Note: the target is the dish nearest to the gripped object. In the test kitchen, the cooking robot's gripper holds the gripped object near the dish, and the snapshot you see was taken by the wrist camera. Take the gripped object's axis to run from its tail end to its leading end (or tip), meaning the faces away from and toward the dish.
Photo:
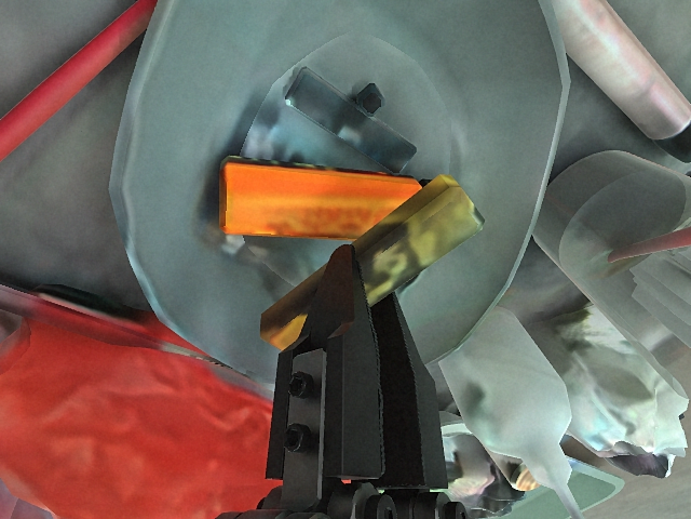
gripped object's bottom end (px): (360,267)
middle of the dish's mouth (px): (358,228)
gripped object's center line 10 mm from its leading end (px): (365,288)
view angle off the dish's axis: 33°
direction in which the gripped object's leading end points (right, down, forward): [-0.13, -0.60, 0.79]
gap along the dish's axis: 8 mm
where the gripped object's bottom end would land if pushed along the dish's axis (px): (355,252)

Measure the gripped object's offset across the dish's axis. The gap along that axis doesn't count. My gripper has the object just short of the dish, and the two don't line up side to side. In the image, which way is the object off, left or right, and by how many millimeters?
Left, 3 mm

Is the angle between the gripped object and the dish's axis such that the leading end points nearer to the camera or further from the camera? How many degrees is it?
nearer, 1°

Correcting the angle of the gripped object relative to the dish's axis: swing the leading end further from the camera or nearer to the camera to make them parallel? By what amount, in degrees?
further, 1°

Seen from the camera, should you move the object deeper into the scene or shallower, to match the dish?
Shallower

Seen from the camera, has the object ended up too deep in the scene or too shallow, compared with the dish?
Too deep
